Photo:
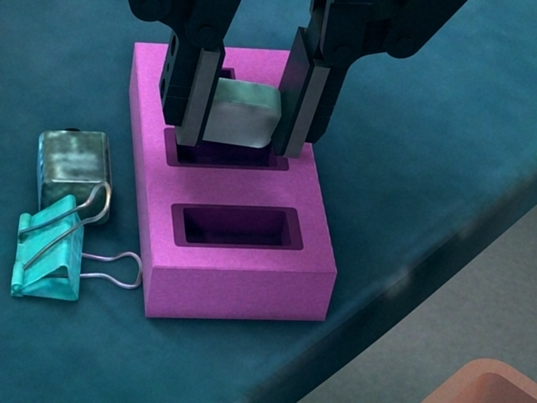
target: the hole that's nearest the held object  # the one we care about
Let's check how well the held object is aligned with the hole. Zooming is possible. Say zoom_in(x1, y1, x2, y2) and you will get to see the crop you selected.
zoom_in(160, 10, 340, 190)
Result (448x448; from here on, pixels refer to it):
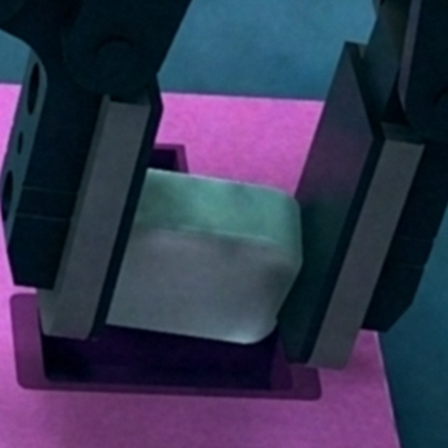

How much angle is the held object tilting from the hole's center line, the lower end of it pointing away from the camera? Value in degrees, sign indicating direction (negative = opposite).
11

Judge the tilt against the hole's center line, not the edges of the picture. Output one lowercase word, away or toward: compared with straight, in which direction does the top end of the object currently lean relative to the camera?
toward

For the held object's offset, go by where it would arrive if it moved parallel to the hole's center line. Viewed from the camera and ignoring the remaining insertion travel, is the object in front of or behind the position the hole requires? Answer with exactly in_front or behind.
behind

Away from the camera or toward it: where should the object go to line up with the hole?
Toward it

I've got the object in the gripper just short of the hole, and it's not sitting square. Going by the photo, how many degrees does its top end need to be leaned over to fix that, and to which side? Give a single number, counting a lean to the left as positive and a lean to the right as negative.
8°

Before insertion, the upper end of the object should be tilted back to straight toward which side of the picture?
Left

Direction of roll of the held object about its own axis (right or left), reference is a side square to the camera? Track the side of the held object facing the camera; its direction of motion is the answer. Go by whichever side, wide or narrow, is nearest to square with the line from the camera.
right

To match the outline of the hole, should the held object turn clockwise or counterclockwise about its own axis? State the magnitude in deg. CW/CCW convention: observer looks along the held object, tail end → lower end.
counterclockwise, 2°

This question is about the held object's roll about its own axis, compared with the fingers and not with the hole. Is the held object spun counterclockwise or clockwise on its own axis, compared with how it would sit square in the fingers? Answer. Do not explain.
clockwise

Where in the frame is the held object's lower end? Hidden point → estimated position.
(168, 303)

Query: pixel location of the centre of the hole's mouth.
(165, 346)

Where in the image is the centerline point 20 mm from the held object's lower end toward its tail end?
(206, 210)

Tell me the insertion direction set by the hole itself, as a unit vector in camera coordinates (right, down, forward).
[-0.15, 0.73, 0.67]

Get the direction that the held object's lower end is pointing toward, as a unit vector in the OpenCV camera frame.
[-0.27, 0.55, 0.79]

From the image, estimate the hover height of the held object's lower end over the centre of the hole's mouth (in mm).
3.6 mm

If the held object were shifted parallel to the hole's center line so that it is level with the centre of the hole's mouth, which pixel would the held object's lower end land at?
(164, 324)
